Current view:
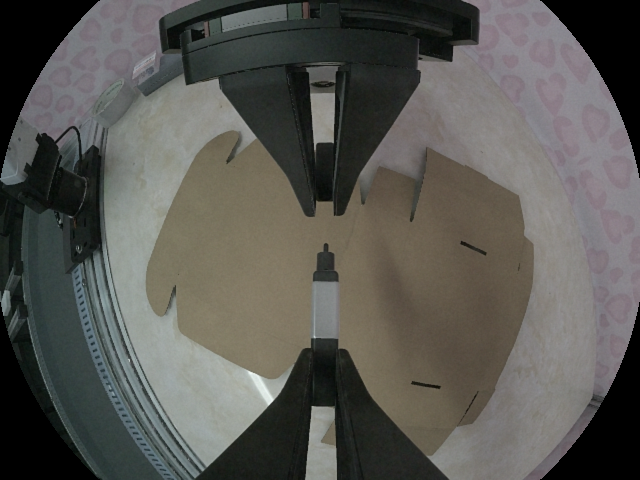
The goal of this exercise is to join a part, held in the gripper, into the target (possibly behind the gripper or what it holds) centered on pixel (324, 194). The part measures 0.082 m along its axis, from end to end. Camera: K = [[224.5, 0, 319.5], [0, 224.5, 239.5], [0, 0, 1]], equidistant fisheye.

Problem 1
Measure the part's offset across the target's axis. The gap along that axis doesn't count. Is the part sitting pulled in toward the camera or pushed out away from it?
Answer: Pushed out away from the camera, 6.9 mm.
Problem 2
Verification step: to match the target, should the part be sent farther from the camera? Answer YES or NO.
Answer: NO
